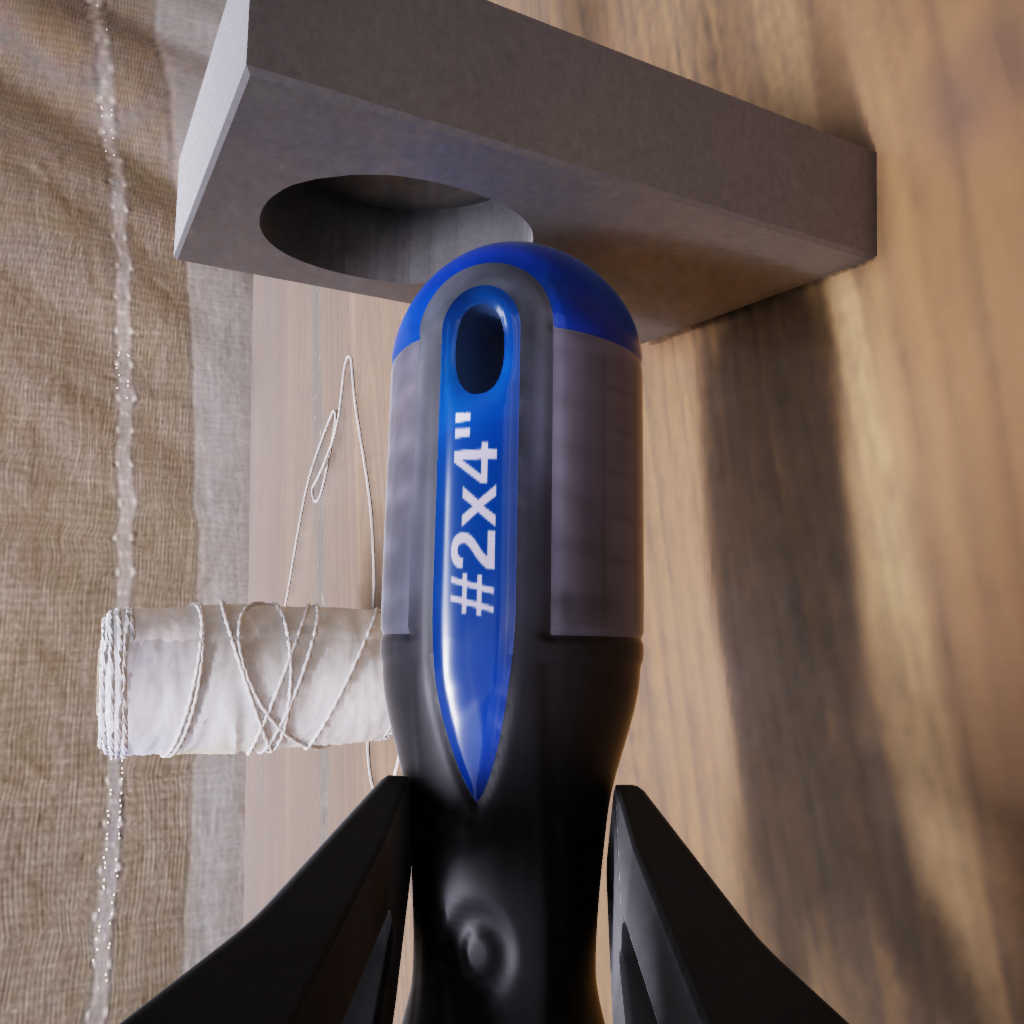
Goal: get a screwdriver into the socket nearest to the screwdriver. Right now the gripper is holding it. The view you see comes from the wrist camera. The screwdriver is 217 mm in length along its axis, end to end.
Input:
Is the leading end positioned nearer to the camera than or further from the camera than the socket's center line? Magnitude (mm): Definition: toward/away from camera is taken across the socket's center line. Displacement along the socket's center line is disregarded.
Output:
Nearer, 3 mm
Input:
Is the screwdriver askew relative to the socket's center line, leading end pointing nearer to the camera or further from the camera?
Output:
Further
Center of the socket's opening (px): (397, 237)
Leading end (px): (517, 260)
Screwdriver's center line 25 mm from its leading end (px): (514, 433)
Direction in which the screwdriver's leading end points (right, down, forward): [0.02, -0.98, 0.17]
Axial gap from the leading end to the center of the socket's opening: 4 mm
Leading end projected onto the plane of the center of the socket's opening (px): (518, 236)
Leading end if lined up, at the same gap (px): (396, 262)
